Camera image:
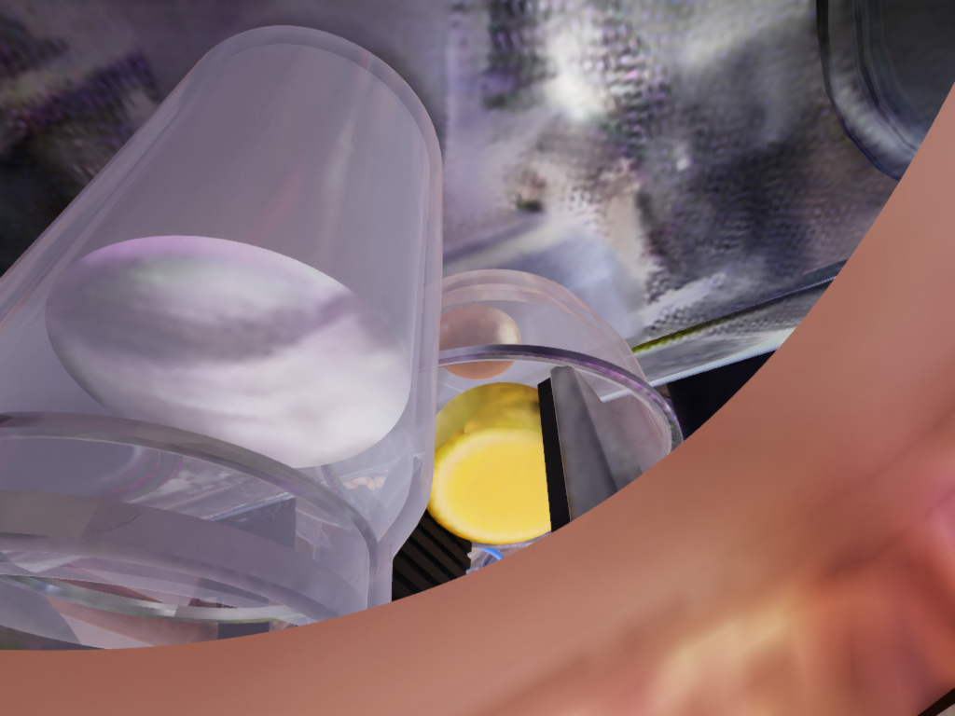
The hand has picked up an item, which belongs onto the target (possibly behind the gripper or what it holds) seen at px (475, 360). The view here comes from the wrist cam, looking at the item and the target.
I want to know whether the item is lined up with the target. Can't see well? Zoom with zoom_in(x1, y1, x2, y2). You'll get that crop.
zoom_in(330, 240, 670, 580)
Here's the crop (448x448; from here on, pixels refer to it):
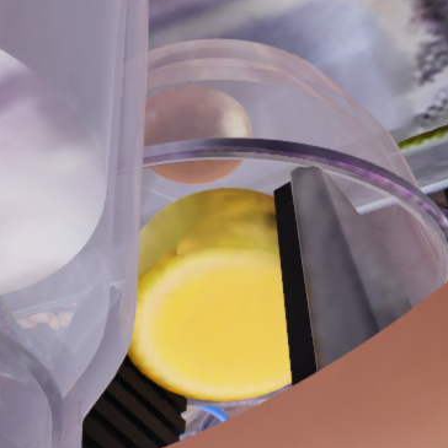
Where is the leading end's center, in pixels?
(224, 267)
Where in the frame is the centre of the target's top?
(191, 159)
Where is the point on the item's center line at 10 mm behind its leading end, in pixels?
(227, 311)
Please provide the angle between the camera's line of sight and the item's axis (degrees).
41
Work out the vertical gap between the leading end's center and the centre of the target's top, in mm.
32.1
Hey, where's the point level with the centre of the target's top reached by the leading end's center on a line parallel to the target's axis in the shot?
(219, 127)
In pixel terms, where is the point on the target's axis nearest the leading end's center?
(191, 297)
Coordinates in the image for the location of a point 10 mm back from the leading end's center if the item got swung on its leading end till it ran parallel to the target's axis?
(226, 322)
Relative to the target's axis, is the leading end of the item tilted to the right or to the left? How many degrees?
1° left
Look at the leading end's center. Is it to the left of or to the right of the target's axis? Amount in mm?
5.5 mm right
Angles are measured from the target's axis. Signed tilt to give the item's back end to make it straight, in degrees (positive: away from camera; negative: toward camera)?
+15°
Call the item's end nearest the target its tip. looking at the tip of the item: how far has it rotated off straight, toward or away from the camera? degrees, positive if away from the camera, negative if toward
+15°
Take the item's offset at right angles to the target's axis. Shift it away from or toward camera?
Away
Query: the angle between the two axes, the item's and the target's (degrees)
15
